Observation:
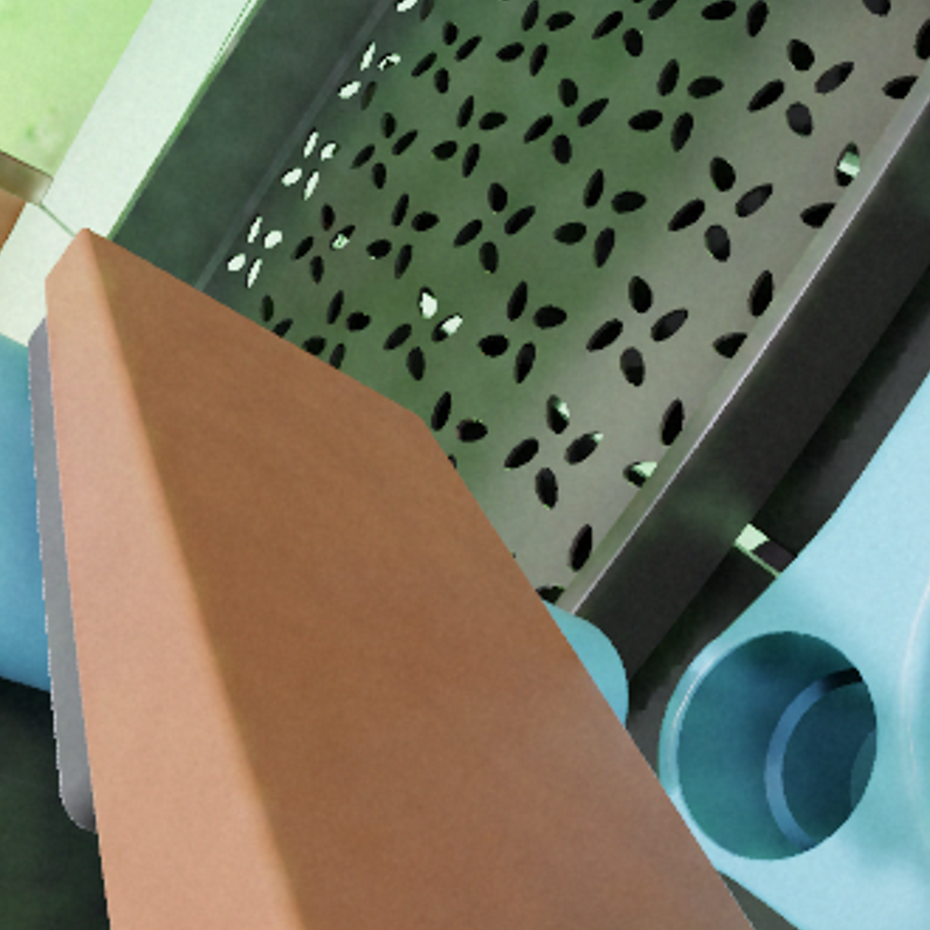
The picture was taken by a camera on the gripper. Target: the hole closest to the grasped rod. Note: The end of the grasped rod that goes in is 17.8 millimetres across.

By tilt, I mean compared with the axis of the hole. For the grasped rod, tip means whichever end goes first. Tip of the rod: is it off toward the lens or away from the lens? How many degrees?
Toward the lens, 3.6°
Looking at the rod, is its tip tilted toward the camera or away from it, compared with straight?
toward
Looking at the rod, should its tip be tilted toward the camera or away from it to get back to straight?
away
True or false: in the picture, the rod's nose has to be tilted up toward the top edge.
True
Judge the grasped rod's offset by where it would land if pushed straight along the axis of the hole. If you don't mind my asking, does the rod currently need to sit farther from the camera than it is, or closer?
closer
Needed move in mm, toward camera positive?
15 mm
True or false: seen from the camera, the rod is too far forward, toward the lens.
False
